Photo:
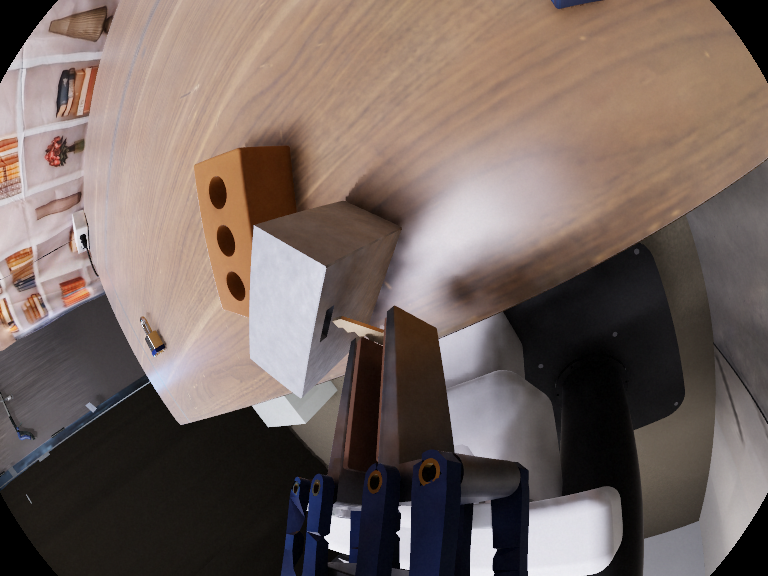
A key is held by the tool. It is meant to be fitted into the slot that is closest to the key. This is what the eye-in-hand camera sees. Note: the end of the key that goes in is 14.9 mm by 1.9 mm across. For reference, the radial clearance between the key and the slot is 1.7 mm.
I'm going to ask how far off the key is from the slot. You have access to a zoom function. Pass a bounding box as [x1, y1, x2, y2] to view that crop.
[310, 270, 410, 370]
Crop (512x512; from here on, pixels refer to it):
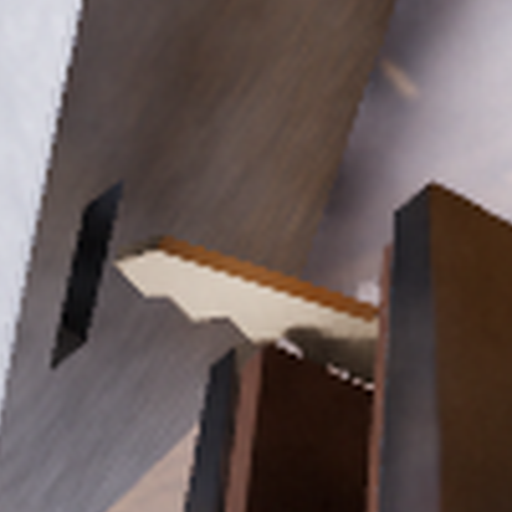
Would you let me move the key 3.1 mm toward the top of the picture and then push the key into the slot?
No. That move goes the wrong way. Swing the key's tail end 13° toward the bottom of the picture and 18° toward the viewer, pivoting on its leading end. Turn it 8° clockwise, as seen from its tail end. Shift the key 3.1 mm toward the bottom of the picture. Then push it straight in.
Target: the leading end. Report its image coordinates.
(117, 253)
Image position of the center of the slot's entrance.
(85, 278)
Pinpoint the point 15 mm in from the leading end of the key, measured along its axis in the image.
(294, 315)
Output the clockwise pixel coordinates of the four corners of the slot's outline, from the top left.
(84, 206), (125, 177), (86, 342), (48, 373)
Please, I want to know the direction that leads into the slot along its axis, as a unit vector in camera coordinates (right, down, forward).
[-0.85, -0.47, 0.26]
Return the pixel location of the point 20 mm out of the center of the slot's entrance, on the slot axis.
(292, 409)
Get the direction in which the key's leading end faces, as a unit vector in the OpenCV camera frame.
[-0.94, -0.33, -0.09]
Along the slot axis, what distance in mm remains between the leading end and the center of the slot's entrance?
1.3 mm
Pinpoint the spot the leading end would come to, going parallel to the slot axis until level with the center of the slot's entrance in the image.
(104, 245)
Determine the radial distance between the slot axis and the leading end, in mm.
3.1
